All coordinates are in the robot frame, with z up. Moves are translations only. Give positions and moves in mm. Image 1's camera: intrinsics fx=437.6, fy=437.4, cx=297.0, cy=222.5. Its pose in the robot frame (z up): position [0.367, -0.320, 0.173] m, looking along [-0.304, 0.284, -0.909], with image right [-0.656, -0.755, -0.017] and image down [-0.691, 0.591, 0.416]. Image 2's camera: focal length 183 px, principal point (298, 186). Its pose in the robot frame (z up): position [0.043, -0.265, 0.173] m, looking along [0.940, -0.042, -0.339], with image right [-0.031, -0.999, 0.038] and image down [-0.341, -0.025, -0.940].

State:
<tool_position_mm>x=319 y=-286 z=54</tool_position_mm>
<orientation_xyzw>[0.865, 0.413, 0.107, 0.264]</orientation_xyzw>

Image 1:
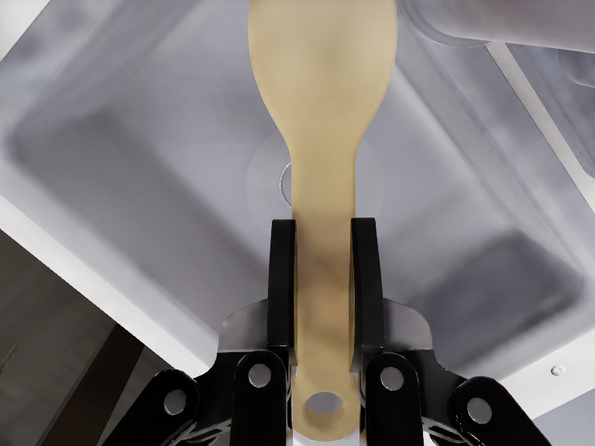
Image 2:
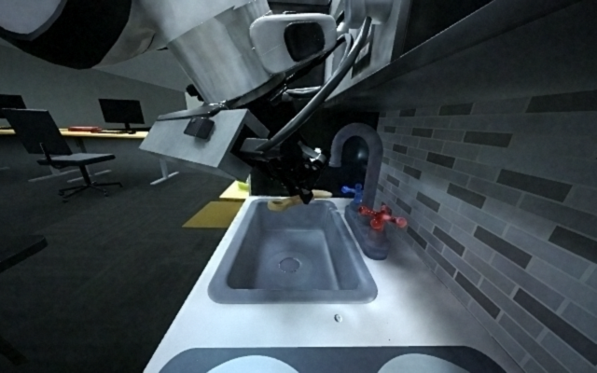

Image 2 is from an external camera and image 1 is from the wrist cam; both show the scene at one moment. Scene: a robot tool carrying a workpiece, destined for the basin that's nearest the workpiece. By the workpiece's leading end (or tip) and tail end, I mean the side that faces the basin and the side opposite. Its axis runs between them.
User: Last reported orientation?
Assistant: [0.865, 0.413, 0.107, 0.264]
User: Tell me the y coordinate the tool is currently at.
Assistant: -286 mm
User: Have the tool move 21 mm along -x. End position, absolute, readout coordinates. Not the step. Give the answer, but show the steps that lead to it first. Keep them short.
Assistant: Now at x=319 y=-286 z=54
Move by x=-21 y=0 z=0
x: 319 - 21 = 298
y: -286 + 0 = -286
z: 54 + 0 = 54
Answer: x=298 y=-286 z=54
